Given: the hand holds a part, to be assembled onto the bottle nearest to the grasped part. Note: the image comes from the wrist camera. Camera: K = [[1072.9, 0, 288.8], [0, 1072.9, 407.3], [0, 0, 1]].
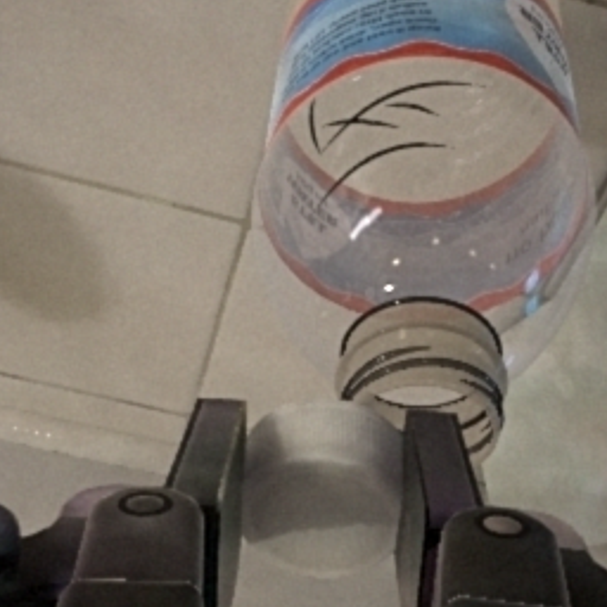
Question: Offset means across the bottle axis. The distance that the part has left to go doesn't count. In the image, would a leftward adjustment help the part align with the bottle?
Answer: No
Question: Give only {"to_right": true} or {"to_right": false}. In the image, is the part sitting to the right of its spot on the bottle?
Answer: {"to_right": false}
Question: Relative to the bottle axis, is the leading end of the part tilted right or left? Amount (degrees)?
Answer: 0.5 deg left
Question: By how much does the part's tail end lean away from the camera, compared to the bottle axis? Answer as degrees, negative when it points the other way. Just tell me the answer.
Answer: -7.8
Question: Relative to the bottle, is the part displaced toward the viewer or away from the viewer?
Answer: Away from the viewer
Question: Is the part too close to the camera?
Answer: No.
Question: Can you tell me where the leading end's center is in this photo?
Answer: (326, 462)
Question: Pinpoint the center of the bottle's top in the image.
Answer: (420, 435)
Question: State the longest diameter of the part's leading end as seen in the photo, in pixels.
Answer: 170
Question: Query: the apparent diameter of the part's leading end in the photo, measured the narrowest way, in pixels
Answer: 123
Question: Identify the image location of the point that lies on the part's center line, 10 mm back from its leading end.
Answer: (322, 509)
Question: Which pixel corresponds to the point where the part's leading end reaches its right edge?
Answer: (411, 465)
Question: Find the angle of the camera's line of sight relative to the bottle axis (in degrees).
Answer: 49.5
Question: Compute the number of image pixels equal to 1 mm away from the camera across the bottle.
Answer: 4.2
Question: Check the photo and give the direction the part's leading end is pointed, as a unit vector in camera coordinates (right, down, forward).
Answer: [0.08, -0.65, 0.76]
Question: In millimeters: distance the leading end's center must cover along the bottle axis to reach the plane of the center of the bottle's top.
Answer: 4.9 mm
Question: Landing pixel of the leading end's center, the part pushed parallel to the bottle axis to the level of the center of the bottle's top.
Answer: (328, 437)
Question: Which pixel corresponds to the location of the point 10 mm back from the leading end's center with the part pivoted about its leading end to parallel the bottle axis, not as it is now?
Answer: (322, 515)
